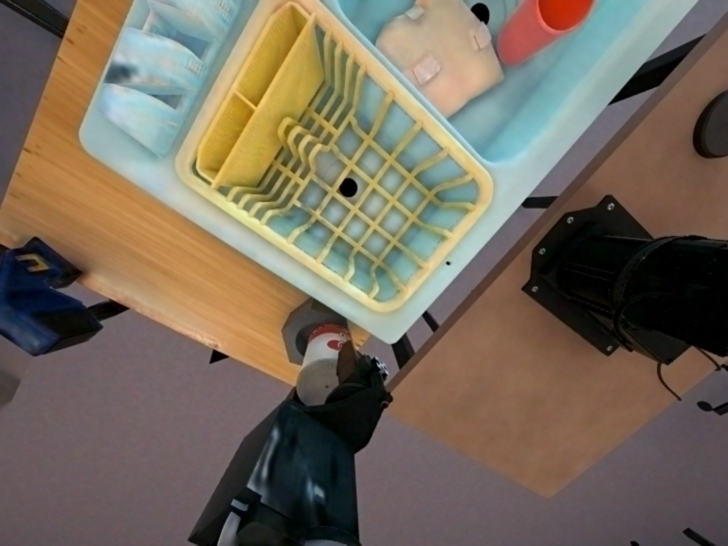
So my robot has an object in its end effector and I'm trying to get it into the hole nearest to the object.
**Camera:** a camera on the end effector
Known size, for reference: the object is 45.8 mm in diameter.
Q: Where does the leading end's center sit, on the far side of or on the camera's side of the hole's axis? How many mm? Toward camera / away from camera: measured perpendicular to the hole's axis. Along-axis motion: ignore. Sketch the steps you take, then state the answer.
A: Leading end at [330, 345], hole at [317, 342]
Gap along the axis ≈ 16.0 mm
Pushed straight in, it lands at [331, 336]
Its miss has a component of 7.5 px towards the camera
Scale that way ≈ 0.81 px/mm
Offset = 7.5 / 0.81 = 9.3 mm
Answer: camera's side, 9.3 mm
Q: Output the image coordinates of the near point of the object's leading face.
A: [334, 324]
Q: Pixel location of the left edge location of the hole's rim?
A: [295, 340]
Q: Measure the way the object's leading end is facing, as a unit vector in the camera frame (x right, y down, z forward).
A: [-0.10, -0.22, 0.97]
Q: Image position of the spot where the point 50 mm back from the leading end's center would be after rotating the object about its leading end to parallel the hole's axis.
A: [327, 382]
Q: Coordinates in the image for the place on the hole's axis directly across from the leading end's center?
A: [315, 351]
